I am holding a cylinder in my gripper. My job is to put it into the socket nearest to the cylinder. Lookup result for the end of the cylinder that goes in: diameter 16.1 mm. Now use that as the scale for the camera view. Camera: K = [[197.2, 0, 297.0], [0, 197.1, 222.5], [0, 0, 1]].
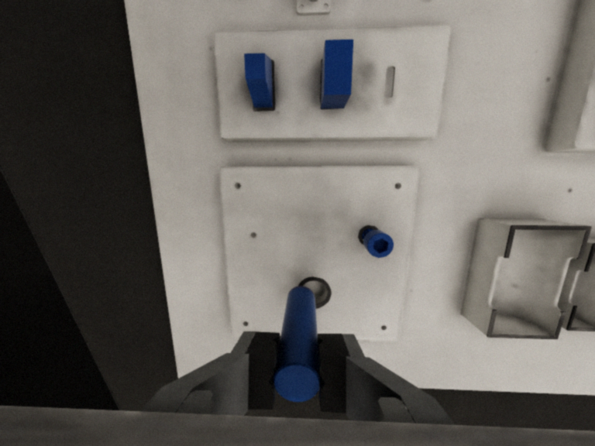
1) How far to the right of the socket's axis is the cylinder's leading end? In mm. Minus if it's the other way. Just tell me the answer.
-7.7
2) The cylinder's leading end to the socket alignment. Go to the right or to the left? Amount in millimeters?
7.7 mm right
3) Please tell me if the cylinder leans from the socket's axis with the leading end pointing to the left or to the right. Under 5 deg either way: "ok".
ok
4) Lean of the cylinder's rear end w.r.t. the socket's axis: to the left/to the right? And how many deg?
0 deg
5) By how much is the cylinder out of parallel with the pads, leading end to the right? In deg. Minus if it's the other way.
1
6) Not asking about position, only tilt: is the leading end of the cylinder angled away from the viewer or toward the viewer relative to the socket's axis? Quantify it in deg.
0 deg
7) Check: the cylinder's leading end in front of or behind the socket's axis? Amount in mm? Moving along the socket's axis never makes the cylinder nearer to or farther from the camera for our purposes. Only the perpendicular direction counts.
2.7 mm in front
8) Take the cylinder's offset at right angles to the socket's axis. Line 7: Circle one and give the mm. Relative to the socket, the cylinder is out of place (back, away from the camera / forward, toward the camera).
Forward, toward the camera, 2.7 mm
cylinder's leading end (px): (301,298)
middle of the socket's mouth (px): (313,293)
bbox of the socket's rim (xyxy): [300, 280, 327, 305]
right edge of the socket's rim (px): (327,293)
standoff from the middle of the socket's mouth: 9.8 mm
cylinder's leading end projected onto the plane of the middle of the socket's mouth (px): (301,289)
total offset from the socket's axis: 8.2 mm
